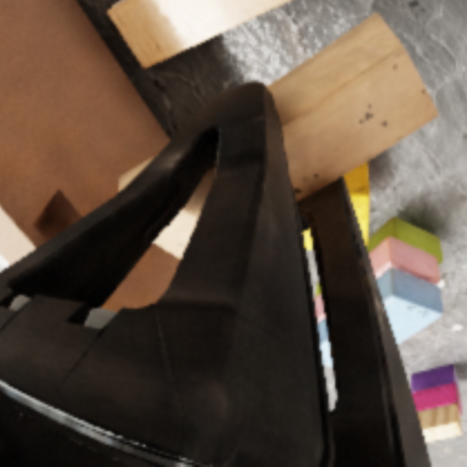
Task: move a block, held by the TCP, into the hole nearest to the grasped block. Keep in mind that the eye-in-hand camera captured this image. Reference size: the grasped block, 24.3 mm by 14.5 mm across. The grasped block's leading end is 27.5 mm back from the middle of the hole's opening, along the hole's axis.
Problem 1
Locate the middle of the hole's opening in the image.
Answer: (73, 237)
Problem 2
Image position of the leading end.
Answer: (149, 219)
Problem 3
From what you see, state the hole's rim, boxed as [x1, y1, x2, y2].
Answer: [33, 188, 108, 285]
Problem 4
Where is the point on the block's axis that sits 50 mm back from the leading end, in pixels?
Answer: (317, 125)
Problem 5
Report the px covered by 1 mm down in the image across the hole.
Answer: 3.3
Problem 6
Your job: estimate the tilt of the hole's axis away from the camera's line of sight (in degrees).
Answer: 45°
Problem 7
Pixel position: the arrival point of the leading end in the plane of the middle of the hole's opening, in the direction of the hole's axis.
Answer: (76, 236)
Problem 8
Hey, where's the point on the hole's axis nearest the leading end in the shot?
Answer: (146, 220)
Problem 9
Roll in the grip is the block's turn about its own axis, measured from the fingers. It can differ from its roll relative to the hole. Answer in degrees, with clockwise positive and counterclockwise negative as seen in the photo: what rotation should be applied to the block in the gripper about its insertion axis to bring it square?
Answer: +7°
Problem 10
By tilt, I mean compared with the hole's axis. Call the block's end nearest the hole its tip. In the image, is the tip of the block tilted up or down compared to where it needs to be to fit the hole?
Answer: down
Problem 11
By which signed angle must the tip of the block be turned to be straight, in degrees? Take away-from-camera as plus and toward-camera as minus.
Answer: +3°
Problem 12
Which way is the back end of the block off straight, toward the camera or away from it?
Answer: Away from the camera, by 3°.
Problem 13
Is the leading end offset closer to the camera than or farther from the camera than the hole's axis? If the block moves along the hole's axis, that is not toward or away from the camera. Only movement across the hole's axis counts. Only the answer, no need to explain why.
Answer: Farther
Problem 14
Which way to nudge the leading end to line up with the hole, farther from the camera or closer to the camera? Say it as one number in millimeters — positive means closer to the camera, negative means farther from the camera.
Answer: 1.6
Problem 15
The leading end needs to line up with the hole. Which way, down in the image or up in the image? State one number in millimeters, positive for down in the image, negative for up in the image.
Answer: 0.2
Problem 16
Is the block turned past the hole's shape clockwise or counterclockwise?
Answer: counterclockwise
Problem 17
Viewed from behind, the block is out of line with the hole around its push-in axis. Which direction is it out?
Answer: Counterclockwise
